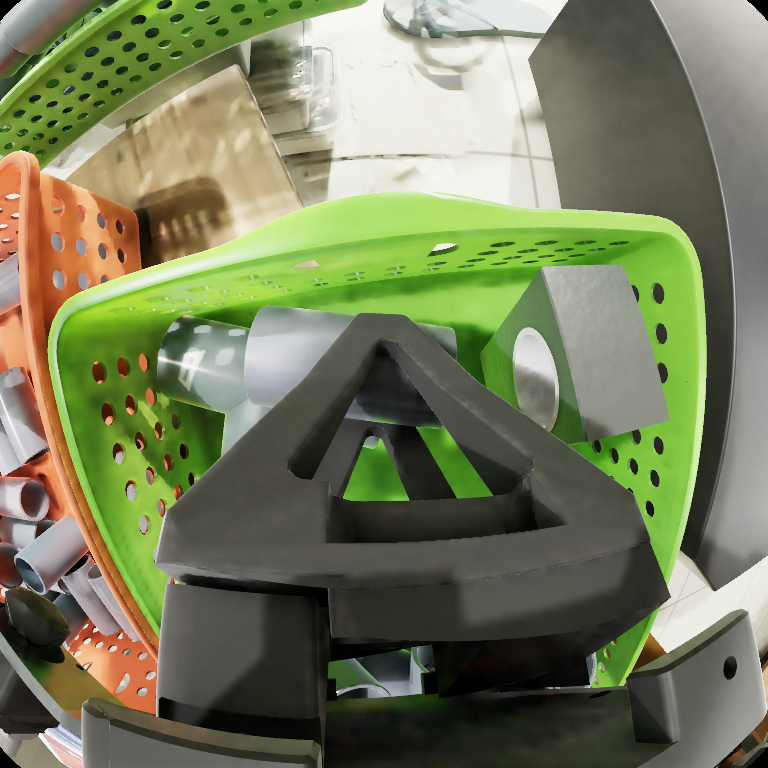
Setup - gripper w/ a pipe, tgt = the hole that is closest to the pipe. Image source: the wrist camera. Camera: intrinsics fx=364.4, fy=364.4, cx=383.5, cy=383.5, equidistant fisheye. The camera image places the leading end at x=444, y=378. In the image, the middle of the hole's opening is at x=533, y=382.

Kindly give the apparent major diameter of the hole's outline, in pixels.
95 px
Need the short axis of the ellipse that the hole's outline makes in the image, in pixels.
38 px
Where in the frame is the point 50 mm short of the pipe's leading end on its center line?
x=280, y=357
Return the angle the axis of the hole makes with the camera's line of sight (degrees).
66°
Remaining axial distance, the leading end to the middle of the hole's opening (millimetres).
30.9 mm
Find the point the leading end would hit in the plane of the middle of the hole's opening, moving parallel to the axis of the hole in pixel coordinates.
x=537, y=365
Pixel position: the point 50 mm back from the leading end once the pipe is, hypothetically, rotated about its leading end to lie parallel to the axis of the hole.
x=281, y=401
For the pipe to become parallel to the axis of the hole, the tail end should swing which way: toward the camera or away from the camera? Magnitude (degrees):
Away, 2°
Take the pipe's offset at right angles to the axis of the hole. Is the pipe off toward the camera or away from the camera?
toward the camera
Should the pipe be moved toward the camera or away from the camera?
away from the camera
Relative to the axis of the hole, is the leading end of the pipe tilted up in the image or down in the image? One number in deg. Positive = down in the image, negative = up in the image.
+15
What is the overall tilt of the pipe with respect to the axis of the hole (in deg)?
15°
